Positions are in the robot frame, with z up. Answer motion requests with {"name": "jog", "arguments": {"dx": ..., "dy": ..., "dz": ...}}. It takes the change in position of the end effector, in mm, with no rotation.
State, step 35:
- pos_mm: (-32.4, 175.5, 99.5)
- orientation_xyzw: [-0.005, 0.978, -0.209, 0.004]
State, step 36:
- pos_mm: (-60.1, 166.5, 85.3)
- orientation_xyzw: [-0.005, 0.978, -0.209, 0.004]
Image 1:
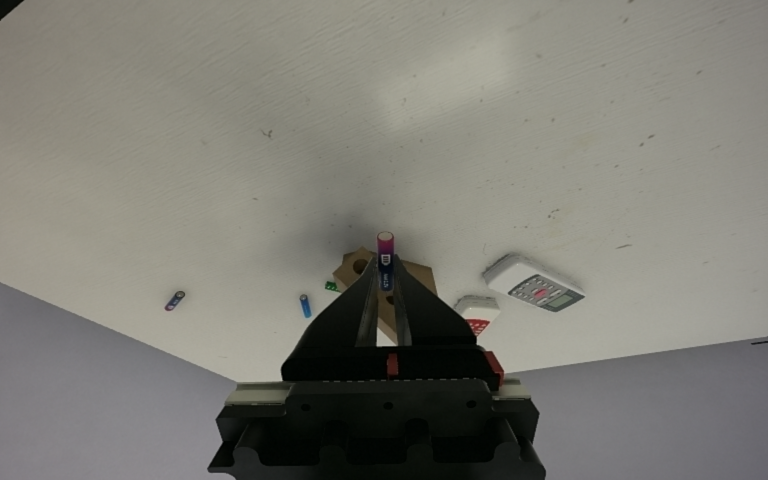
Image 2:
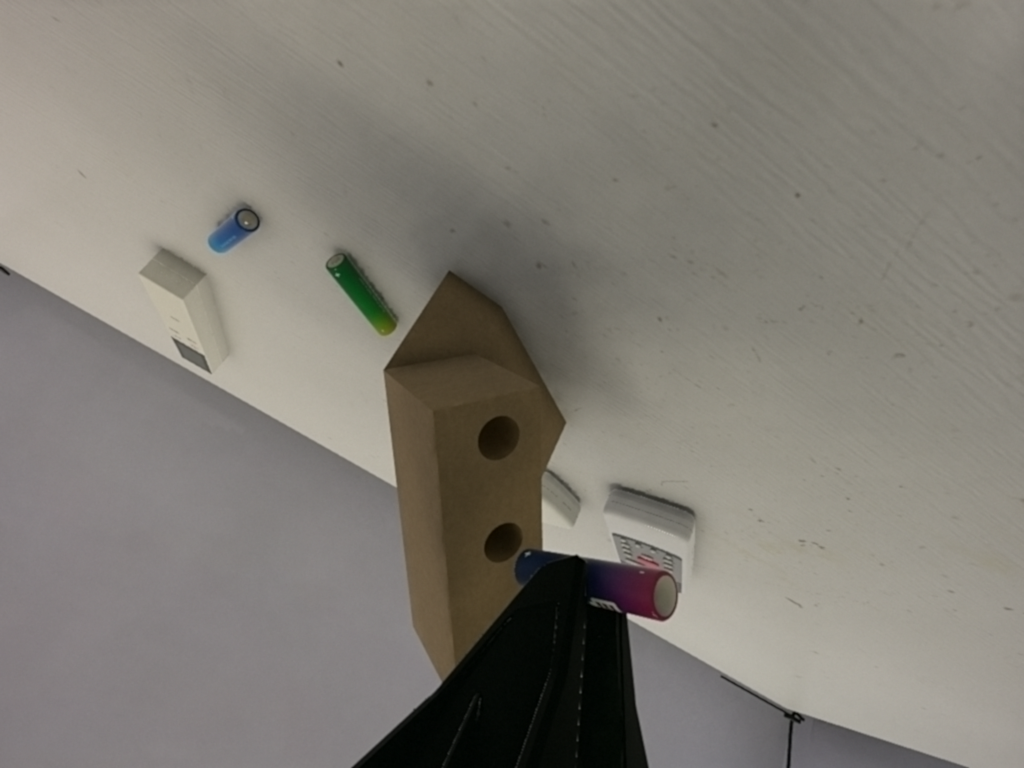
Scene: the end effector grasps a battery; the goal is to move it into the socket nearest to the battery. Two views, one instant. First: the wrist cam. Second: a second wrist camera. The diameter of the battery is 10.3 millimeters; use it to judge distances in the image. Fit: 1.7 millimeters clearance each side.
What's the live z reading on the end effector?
85.3 mm
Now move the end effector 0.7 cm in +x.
{"name": "jog", "arguments": {"dx": 7.0, "dy": 0.0, "dz": 0.0}}
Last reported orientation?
[-0.005, 0.978, -0.209, 0.004]
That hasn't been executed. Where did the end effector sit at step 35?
(-32.4, 175.5, 99.5)
